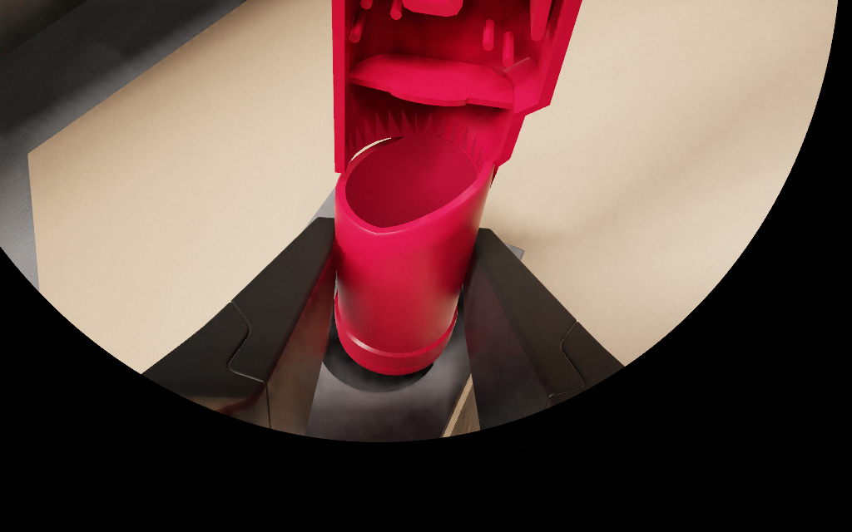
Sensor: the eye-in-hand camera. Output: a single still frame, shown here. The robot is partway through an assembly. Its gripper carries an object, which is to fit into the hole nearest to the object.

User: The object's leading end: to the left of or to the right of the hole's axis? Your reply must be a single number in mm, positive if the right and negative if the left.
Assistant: 3

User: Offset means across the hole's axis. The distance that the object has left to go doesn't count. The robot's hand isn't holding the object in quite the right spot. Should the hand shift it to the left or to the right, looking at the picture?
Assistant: It should shift it to the left.

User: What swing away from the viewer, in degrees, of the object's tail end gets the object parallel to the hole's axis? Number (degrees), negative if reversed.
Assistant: 0

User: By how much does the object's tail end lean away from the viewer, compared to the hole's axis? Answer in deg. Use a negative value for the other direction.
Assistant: 0

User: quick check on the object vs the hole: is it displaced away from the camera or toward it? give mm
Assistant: away from the camera, 2 mm

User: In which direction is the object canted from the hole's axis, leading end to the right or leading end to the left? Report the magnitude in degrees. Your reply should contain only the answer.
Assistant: 1° left
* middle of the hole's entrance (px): (379, 334)
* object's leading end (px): (394, 325)
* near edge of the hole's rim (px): (375, 392)
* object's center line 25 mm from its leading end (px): (401, 261)
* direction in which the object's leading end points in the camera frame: [-0.10, 0.59, 0.80]
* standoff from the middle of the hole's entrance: 1 mm
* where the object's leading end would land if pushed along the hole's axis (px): (393, 326)
